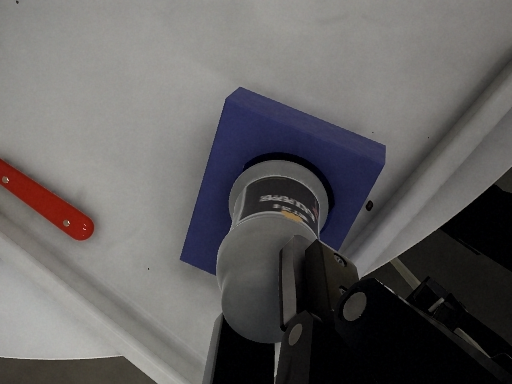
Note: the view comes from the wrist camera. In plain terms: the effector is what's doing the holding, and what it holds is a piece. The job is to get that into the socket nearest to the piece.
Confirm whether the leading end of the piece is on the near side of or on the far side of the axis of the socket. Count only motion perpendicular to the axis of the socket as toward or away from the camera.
Near side
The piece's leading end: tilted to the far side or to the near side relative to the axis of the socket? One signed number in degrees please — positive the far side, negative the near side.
4
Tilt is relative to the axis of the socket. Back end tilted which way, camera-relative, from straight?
Toward the camera.
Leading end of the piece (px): (278, 204)
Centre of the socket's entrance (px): (281, 200)
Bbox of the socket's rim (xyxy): [232, 152, 334, 244]
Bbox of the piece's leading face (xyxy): [229, 158, 328, 245]
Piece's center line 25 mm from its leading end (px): (274, 234)
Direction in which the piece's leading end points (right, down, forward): [0.10, -0.45, 0.89]
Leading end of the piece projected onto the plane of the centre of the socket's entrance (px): (282, 194)
